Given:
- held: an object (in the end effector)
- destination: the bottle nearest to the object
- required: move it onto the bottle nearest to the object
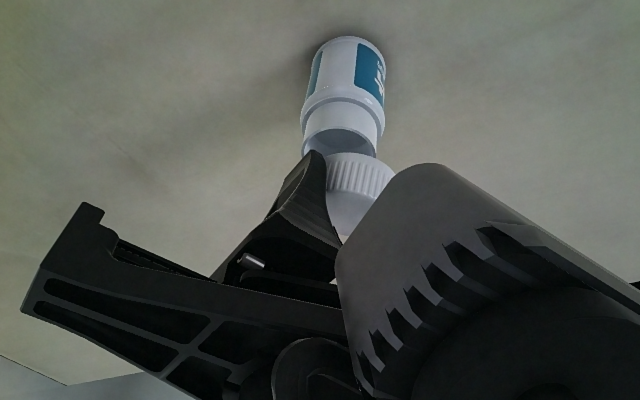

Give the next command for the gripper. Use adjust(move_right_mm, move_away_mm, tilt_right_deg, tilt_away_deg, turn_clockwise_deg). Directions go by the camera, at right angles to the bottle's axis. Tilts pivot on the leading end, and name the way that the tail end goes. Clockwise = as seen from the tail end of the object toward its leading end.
adjust(-7.9, -8.2, 5, -11, 0)
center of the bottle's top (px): (338, 156)
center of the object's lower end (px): (355, 179)
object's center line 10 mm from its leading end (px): (351, 199)
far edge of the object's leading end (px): (353, 202)
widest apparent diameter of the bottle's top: 75 px
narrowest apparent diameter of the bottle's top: 57 px
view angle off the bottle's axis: 41.2 deg
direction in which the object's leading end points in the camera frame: [0.20, -0.82, 0.53]
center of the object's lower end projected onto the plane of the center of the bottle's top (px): (355, 172)
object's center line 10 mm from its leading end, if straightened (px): (353, 196)
